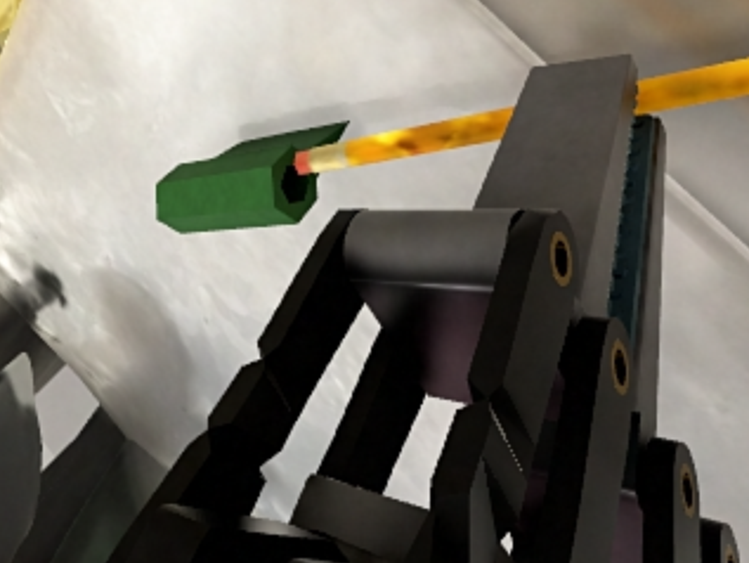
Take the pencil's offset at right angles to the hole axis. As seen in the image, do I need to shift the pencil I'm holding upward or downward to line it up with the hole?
downward
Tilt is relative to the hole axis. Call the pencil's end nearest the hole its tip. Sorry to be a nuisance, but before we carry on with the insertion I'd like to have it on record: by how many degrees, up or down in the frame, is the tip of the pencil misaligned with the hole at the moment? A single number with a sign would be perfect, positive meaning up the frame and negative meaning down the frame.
-2°
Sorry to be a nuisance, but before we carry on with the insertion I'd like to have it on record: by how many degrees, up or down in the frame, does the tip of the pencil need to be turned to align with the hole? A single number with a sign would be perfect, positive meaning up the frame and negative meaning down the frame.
+2°
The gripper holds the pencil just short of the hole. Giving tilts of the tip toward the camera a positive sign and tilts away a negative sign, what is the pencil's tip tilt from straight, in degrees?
+6°
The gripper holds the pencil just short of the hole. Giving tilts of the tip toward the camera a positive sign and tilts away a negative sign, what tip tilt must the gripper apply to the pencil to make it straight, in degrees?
-6°
